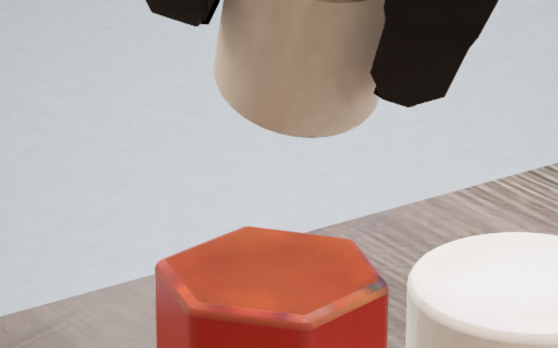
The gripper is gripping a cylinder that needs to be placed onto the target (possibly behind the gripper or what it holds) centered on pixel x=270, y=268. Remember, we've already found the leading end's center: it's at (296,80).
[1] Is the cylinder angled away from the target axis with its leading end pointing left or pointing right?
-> left
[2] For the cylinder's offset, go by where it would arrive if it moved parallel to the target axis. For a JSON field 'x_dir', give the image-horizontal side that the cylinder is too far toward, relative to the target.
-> right
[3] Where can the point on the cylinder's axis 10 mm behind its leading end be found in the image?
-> (306,36)
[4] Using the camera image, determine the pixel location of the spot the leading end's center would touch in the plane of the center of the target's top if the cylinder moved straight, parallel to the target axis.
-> (295,272)
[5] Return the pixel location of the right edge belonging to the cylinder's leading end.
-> (379,90)
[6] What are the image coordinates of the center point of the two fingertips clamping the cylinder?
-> (303,28)
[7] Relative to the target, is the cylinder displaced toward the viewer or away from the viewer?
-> Toward the viewer
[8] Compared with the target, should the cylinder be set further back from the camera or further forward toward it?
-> Further back
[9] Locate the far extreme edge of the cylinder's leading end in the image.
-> (301,25)
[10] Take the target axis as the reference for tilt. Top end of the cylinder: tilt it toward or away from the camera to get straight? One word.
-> away
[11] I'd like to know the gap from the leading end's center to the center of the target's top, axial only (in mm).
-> 36 mm
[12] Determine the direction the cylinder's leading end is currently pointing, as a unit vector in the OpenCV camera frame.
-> [-0.19, 0.67, 0.72]
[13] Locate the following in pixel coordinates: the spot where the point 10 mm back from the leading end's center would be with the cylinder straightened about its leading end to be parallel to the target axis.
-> (297,23)
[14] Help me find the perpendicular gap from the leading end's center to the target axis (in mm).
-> 5 mm
